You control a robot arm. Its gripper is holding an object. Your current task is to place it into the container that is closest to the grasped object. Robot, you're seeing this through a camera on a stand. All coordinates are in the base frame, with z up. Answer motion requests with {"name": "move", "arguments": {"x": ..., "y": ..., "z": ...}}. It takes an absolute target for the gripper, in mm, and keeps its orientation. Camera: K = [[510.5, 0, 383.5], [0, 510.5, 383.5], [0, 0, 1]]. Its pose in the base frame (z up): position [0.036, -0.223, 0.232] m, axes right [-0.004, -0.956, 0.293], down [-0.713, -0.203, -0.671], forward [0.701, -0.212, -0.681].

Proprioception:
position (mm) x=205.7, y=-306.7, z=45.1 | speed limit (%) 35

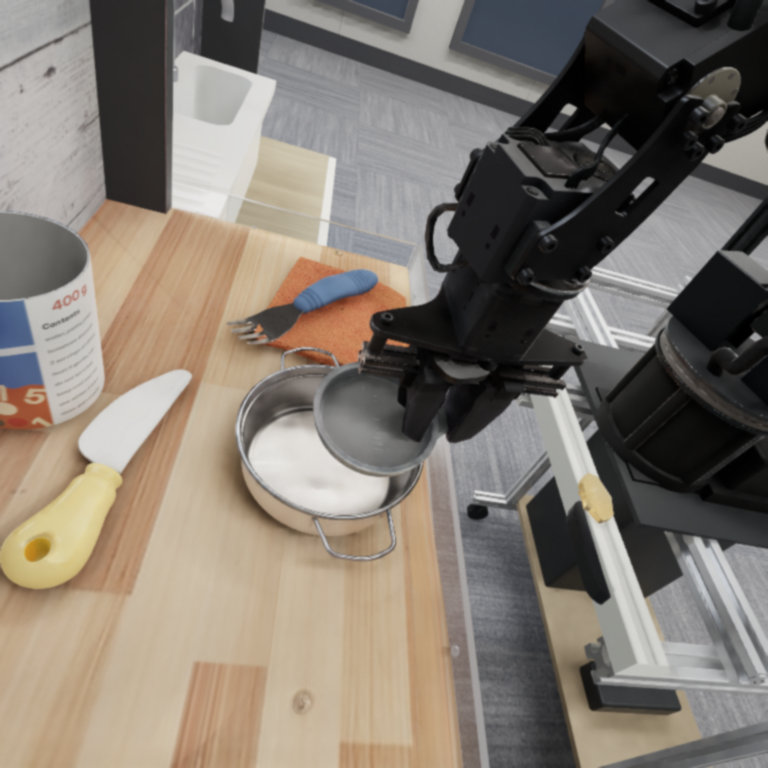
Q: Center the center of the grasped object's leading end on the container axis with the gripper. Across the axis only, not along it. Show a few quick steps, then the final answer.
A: Now at x=205.7, y=-306.7, z=45.1
Move by x=-1.9, y=17.3, z=0.0
x: 205.7 - 1.9 = 203.8
y: -306.7 + 17.3 = -289.4
z: 45.1 + 0.0 = 45.1
Answer: {"name": "move", "arguments": {"x": 203.8, "y": -289.4, "z": 45.1}}
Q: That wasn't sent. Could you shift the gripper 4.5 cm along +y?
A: {"name": "move", "arguments": {"x": 205.7, "y": -261.7, "z": 45.1}}
